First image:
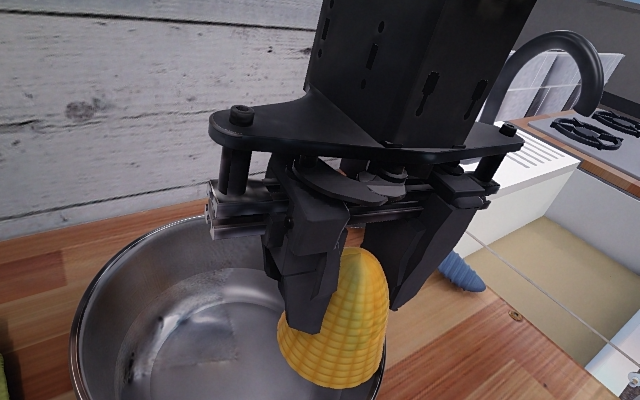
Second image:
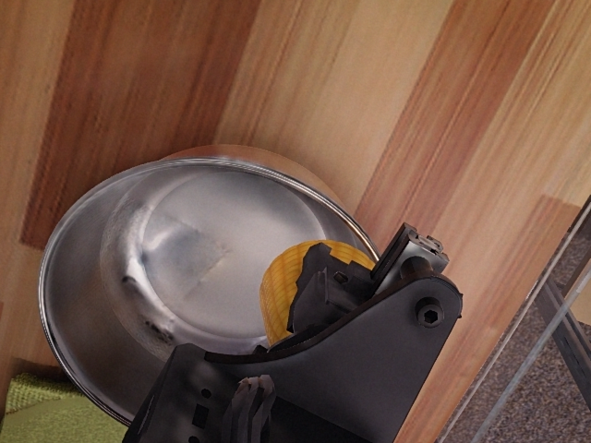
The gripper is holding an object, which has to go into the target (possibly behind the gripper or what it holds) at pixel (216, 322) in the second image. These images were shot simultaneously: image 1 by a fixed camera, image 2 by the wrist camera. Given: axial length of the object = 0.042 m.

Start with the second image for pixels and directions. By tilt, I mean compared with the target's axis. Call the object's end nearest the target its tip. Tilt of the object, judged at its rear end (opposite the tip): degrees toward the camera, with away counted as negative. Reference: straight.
5°
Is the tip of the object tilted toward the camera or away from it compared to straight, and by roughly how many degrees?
Away from the camera, 5°
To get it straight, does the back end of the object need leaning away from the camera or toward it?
Away from the camera
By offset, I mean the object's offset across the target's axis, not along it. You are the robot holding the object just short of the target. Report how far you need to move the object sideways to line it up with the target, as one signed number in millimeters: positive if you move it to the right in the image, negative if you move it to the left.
-32.7 mm
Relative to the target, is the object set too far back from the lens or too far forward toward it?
Too far forward toward the lens, 16.9 mm.
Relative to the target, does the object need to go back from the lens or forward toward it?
Back from the lens, 16.9 mm.
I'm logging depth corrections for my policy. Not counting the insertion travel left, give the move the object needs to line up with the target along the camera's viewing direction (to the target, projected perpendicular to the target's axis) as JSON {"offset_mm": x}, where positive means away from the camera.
{"offset_mm": 16.9}
